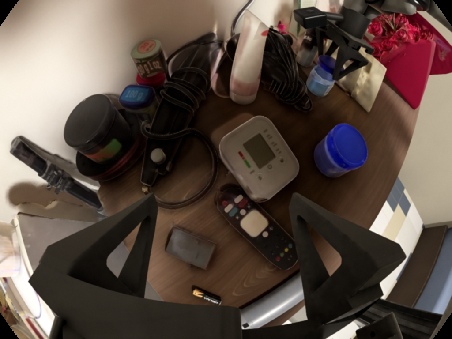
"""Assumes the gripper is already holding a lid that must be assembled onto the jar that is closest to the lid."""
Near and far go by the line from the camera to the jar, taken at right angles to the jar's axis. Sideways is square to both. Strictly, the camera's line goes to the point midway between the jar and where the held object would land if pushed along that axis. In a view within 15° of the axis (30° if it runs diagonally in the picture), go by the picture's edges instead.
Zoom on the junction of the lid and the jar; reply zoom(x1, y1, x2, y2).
zoom(290, 20, 390, 120)
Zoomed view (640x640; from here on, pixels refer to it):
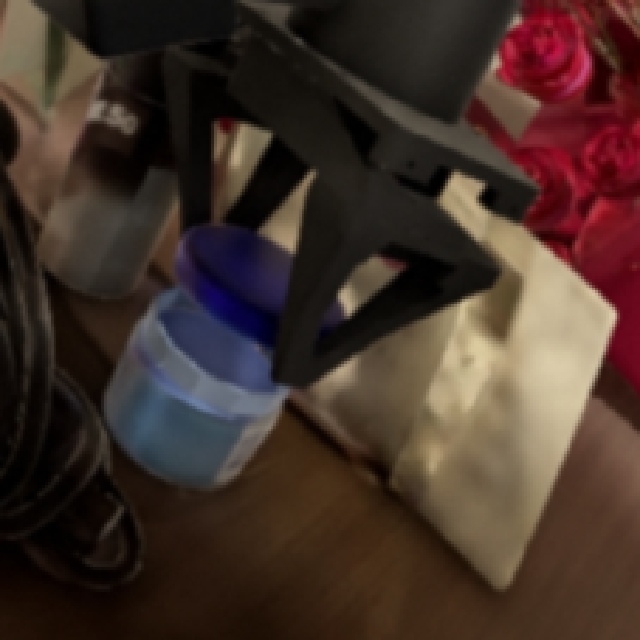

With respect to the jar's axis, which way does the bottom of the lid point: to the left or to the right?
Right

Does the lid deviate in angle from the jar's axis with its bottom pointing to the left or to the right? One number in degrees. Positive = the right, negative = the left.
4

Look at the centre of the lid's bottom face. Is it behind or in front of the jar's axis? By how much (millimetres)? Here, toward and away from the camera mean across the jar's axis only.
Behind, 2.4 mm

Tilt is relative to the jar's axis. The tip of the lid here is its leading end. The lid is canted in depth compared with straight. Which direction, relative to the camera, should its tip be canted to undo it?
Away from the camera

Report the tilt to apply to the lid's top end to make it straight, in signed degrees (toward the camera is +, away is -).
+5°
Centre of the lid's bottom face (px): [254, 305]
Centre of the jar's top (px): [226, 337]
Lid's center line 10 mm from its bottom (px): [265, 281]
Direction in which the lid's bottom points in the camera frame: [-0.01, 0.42, 0.91]
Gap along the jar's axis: 16.3 mm
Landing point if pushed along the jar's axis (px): [234, 339]
